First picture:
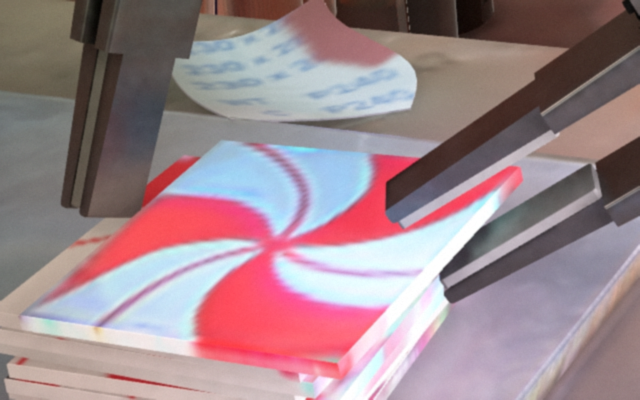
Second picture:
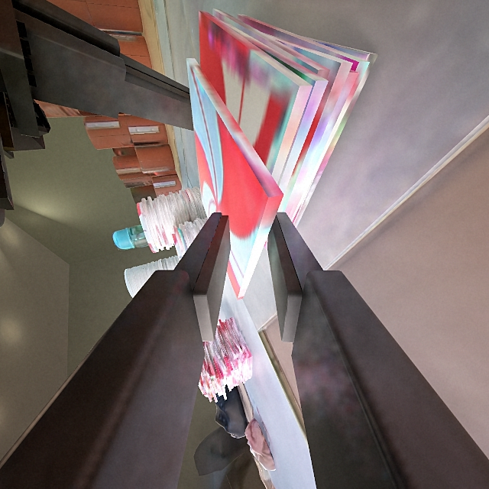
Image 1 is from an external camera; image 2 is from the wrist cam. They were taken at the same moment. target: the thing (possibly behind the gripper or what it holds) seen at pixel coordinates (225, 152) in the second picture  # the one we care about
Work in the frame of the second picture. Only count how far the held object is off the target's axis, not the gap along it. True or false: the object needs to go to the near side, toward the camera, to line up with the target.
False
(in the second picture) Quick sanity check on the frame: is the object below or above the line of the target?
Below
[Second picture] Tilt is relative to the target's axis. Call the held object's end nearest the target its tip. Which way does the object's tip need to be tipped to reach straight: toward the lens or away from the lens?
Away from the lens, by 4.1°.
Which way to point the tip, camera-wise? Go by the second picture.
Away from the camera.
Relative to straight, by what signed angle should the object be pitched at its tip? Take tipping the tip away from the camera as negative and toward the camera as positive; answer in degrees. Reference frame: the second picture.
-4.1°
